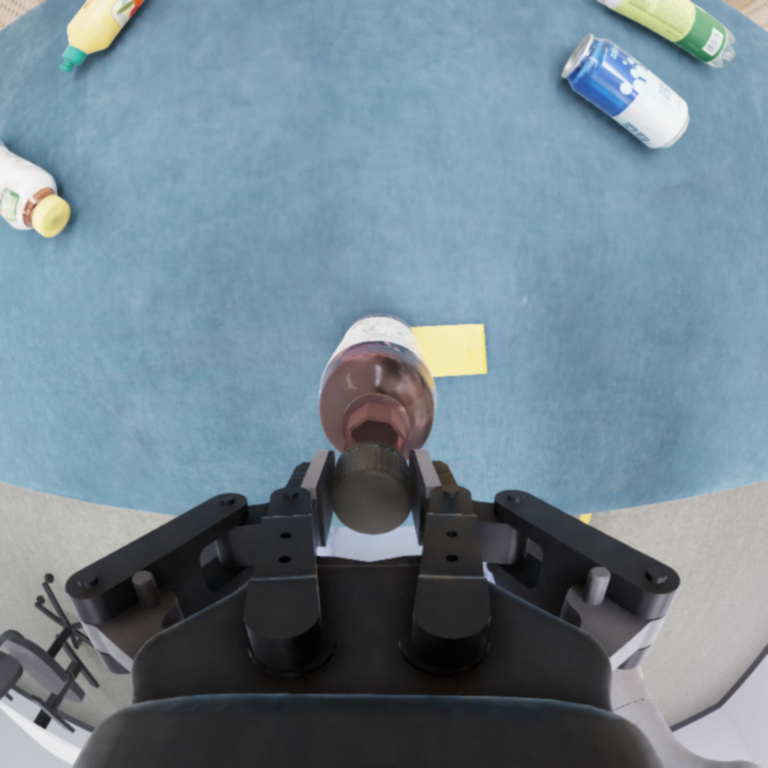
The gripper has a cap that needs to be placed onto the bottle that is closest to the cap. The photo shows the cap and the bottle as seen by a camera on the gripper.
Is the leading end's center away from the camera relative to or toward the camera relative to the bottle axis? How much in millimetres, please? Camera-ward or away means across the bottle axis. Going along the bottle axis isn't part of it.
away, 10.8 mm
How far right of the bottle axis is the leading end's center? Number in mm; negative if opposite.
-0.3
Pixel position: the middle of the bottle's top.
x=374, y=445
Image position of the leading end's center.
x=372, y=475
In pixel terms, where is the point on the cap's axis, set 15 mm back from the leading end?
x=371, y=497
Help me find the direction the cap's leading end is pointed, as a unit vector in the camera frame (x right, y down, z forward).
[-0.02, -0.35, 0.94]
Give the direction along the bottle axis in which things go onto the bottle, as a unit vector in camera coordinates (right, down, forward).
[0.00, -0.27, 0.96]
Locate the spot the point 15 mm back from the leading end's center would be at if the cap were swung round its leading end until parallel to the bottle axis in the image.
x=371, y=495
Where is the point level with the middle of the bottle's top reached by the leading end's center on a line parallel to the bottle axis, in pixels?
x=372, y=469
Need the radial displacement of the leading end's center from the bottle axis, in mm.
10.8 mm
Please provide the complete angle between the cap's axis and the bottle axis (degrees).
4 degrees
